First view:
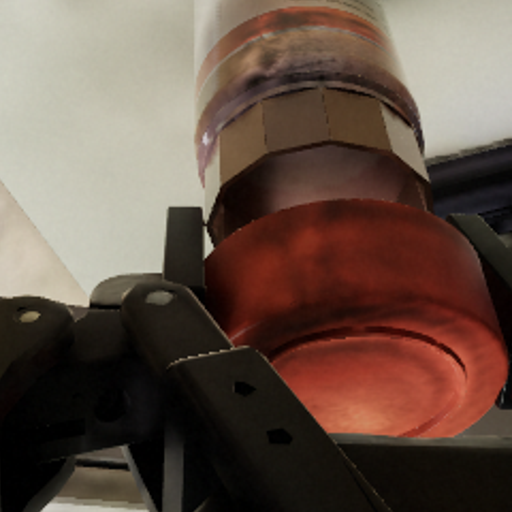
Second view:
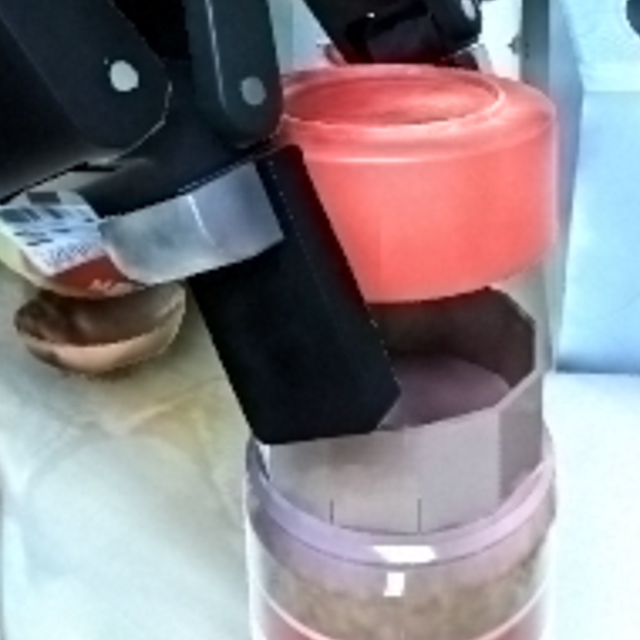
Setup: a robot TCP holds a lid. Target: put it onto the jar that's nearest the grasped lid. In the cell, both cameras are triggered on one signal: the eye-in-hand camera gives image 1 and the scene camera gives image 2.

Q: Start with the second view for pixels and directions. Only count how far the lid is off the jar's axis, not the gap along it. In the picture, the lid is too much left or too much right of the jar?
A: Too much left
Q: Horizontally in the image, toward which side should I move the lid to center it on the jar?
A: The right.
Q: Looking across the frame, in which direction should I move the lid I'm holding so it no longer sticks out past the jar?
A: To the right.
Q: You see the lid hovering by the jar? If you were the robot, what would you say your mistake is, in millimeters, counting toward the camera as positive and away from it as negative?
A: -0.9 mm
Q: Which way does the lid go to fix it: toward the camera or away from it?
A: Toward the camera, 0.9 mm.
